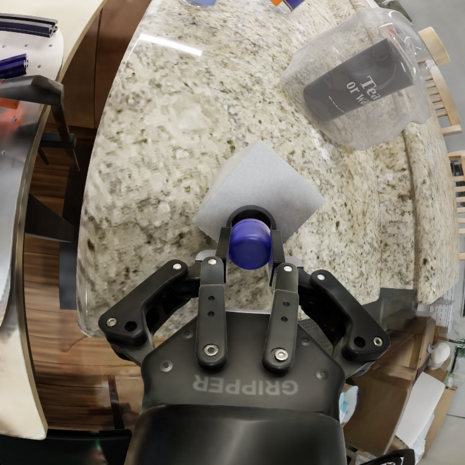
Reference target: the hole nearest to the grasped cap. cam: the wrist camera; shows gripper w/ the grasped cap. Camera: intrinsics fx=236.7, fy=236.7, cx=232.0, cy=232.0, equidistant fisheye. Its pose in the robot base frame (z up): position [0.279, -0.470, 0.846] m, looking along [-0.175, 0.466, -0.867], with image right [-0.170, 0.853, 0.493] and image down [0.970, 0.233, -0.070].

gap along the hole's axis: 5.9 mm
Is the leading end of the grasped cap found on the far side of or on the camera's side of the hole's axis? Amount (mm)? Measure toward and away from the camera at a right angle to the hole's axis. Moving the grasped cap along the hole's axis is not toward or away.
far side, 3.3 mm
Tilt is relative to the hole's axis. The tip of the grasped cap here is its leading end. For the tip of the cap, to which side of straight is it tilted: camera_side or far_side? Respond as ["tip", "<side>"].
["tip", "camera_side"]
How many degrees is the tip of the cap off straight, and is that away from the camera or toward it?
10°, toward the camera
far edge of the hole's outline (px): x=250, y=248
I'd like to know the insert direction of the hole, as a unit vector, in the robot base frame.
[-0.54, 0.41, -0.74]
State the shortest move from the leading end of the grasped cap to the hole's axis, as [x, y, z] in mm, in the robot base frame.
[-2.8, -1.2, 1.4]
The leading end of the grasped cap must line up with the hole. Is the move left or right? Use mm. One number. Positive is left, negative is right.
-0.2
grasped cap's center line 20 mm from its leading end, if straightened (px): x=250, y=247
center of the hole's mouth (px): x=251, y=229
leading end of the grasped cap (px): x=250, y=236
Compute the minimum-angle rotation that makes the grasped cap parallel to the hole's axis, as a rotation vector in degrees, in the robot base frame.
[1, -8, -5]
